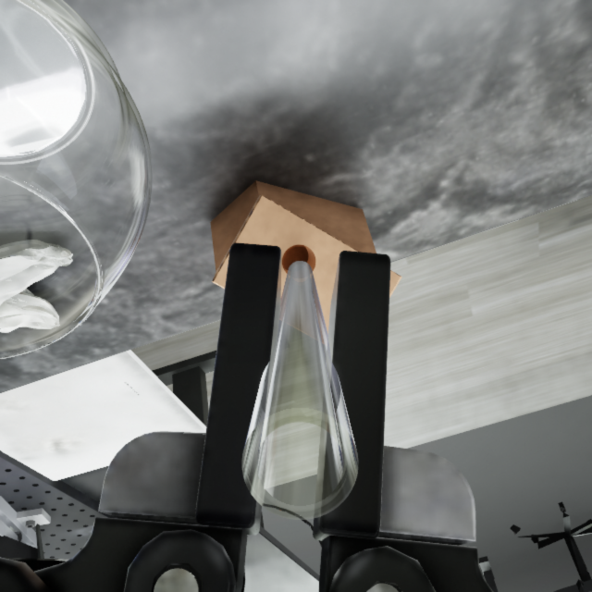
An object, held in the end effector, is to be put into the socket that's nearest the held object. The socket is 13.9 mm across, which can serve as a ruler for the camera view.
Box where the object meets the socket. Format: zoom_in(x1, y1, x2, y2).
zoom_in(250, 210, 350, 310)
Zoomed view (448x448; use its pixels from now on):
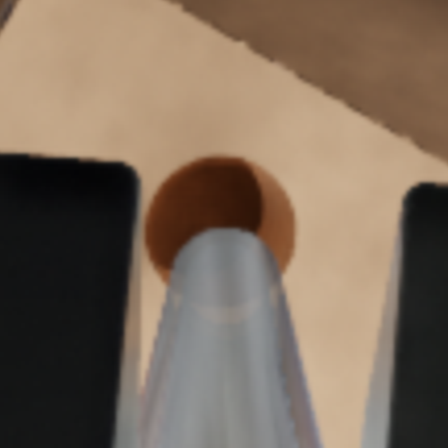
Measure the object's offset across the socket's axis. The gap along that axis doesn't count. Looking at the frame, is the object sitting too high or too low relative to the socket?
Too low
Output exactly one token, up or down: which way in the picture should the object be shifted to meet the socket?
up
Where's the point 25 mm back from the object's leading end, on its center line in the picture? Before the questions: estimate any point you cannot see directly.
(225, 307)
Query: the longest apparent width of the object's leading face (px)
111 px
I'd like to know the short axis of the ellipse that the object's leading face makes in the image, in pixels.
110 px
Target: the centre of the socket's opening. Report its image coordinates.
(220, 231)
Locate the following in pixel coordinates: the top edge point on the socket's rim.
(220, 155)
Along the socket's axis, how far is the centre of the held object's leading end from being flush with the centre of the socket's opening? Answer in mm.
Can't tell exactly from nearly end-on: roughly 0 to 21 mm. A look from the side would help.
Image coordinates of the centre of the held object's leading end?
(225, 283)
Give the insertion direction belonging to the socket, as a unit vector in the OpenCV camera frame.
[-0.08, -0.14, 0.99]
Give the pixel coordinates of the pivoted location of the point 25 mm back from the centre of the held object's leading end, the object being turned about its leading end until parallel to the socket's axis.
(252, 313)
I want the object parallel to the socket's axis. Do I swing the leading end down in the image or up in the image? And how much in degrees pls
up, 1°
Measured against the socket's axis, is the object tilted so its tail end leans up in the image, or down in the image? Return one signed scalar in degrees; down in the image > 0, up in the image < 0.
-1
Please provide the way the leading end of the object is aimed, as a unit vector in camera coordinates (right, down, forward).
[0.01, -0.12, 0.99]
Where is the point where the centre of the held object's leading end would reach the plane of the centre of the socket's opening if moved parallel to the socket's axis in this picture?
(225, 282)
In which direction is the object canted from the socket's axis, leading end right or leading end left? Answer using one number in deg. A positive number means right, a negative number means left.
5
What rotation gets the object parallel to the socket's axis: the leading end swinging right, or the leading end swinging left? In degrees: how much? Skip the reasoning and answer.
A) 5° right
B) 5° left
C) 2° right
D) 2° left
B
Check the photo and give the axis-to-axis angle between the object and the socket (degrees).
5°
